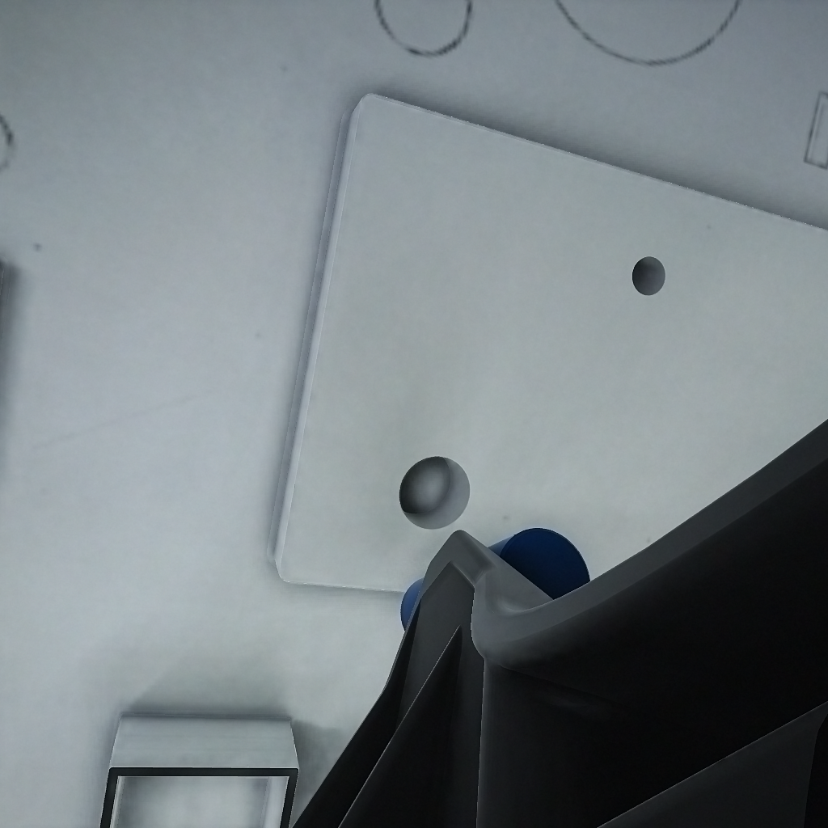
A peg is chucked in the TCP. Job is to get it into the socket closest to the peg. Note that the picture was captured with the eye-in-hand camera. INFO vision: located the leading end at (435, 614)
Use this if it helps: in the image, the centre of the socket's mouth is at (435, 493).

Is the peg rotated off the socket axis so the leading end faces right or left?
left
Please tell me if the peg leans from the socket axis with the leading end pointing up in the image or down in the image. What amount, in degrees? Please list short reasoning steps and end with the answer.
Leading end at (435, 614)
30 mm back along its center line: (493, 595)
If it were straight, that would be at (488, 682)
The difference has a component of 76.7 px up in the image
At about 5.45 px/mm, that's 76.7 / 5.45 = 14.1 mm
Its tail end leans asin(14.1 / 30) = 28° that way, so its leading end points down in the image
=> down, 28°
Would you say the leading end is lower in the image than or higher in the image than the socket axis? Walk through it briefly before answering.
Leading end at (435, 614), socket at (435, 493)
Gap along the axis ≈ 12.3 mm
Pushed straight in, it lands at (419, 593)
Its miss has a component of 98.5 px down in the image
Scale that way ≈ 4.22 px/mm
Offset = 98.5 / 4.22 = 23.3 mm
=> lower
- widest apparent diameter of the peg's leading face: 78 px
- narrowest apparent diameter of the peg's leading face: 69 px
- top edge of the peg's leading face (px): (429, 576)
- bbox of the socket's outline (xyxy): [399, 456, 469, 529]
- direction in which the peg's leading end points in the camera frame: [-0.31, 0.36, 0.88]
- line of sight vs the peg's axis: 21°
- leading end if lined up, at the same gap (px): (453, 506)
